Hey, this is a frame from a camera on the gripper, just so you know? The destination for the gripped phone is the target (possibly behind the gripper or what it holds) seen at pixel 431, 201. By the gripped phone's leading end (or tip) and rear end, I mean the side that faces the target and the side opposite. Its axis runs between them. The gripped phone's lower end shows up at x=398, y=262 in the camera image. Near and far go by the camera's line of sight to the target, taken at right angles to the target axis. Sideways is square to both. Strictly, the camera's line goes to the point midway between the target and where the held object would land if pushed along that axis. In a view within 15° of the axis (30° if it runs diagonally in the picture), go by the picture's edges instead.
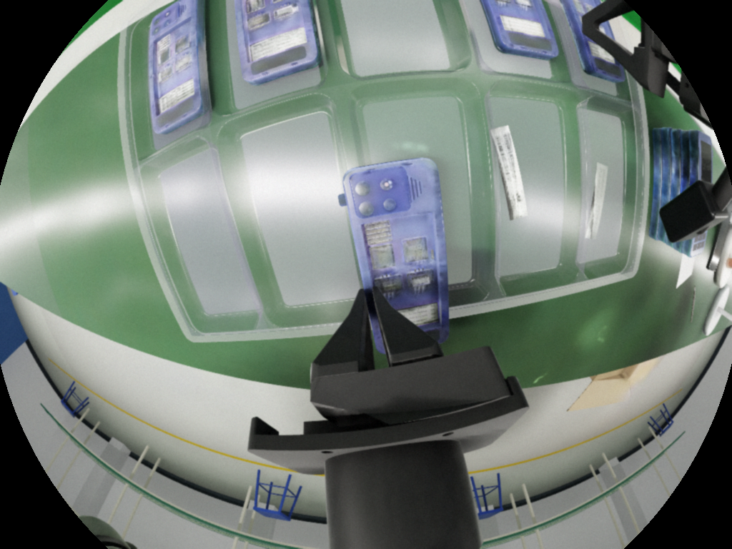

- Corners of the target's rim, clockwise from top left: x=343, y=87, x=476, y=77, x=490, y=300, x=383, y=317
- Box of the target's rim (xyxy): [343, 77, 490, 317]
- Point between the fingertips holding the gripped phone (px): x=369, y=294
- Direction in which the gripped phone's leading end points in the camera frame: [-0.03, -0.40, 0.92]

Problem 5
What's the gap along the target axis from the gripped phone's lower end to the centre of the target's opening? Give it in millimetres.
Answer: Unclear from nearly end-on: roughly 0 to 12 mm. A side view would settle it.
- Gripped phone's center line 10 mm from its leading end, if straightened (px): x=399, y=268
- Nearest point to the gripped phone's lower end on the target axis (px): x=432, y=202
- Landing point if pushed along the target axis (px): x=397, y=261

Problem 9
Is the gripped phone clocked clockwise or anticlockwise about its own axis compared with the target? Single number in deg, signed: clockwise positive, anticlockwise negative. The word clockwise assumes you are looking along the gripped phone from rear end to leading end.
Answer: -1

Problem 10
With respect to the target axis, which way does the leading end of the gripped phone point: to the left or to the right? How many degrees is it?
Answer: Left, 3°

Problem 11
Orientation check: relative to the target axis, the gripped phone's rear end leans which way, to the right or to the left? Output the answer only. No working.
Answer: Right

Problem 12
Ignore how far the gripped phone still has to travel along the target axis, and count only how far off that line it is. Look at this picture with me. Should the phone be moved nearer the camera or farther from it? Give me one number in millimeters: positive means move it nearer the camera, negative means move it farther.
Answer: +23 mm
